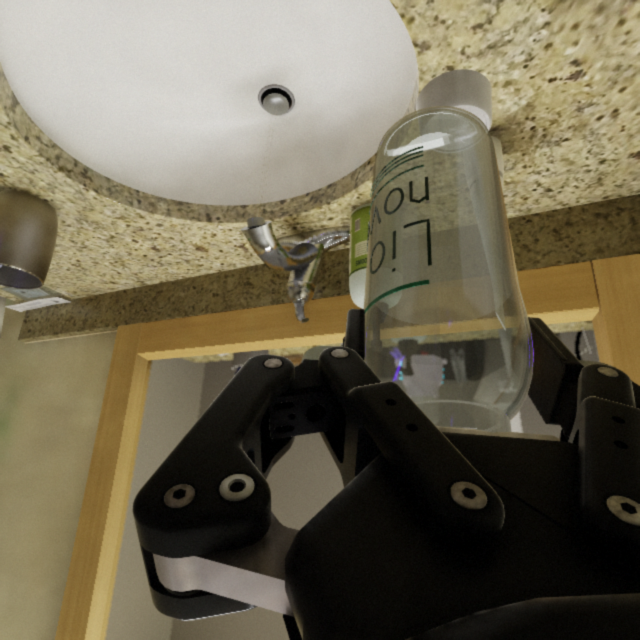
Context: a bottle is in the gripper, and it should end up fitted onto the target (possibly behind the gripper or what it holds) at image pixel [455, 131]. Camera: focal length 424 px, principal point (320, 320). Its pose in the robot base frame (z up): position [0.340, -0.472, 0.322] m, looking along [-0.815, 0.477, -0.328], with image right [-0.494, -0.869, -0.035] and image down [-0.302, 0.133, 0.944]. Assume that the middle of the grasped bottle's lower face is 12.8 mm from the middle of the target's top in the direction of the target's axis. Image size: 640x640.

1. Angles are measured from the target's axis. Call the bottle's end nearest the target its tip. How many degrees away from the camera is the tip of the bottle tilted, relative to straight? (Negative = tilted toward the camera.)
11.2°
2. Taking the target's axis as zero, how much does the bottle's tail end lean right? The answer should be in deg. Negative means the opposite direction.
-0.1
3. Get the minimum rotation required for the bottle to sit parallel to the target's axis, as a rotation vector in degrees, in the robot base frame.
[-2, -11, 0]
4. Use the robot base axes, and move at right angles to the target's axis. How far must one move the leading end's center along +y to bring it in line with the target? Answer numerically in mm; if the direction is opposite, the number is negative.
-12
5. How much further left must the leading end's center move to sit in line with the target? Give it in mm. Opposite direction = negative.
-12
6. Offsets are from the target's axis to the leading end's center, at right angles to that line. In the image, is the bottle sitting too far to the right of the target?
No
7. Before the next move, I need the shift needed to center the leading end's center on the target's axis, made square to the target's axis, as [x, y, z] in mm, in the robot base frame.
[-3.0, -11.5, 0.0]
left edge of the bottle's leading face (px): (377, 166)
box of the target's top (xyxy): [421, 104, 491, 154]
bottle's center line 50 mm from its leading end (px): (436, 233)
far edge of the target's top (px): (456, 153)
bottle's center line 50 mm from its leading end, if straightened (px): (437, 246)
